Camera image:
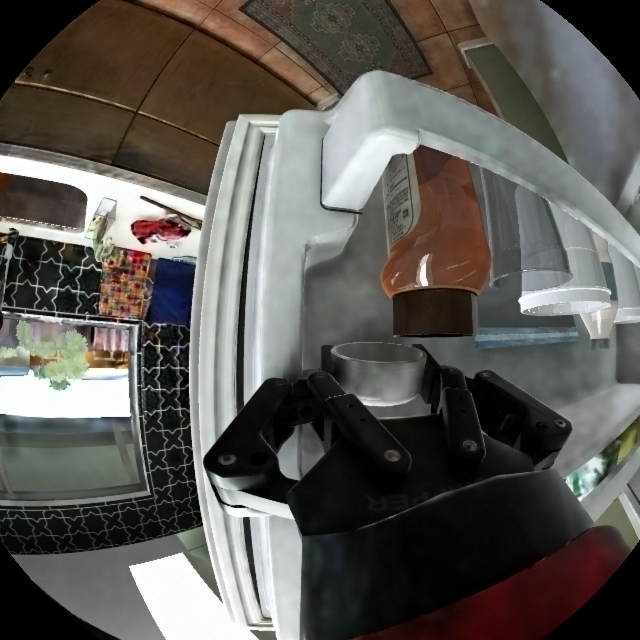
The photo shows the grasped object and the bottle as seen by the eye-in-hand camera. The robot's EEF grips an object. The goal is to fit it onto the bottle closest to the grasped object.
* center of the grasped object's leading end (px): (378, 350)
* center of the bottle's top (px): (435, 336)
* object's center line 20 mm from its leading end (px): (376, 384)
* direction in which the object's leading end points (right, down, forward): [0.02, -0.99, -0.10]
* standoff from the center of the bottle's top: 7.9 mm
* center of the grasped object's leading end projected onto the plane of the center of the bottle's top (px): (379, 336)
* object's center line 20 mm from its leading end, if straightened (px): (378, 386)

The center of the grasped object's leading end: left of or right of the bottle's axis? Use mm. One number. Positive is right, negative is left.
-31.4

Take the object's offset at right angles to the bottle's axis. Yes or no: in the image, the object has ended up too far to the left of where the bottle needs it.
Yes

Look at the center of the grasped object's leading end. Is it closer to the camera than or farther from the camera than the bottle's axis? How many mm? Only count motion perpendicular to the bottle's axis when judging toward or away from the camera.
Hard to tell from this view: somewhere between 0.0 mm and 21.0 mm farther. I'd look again from closer, or from another side.

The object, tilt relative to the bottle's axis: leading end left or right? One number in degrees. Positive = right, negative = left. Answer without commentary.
3

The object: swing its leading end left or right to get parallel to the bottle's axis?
left

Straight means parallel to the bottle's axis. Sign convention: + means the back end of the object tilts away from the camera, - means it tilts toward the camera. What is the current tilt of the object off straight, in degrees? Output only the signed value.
+11

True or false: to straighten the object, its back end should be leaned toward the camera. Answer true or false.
true
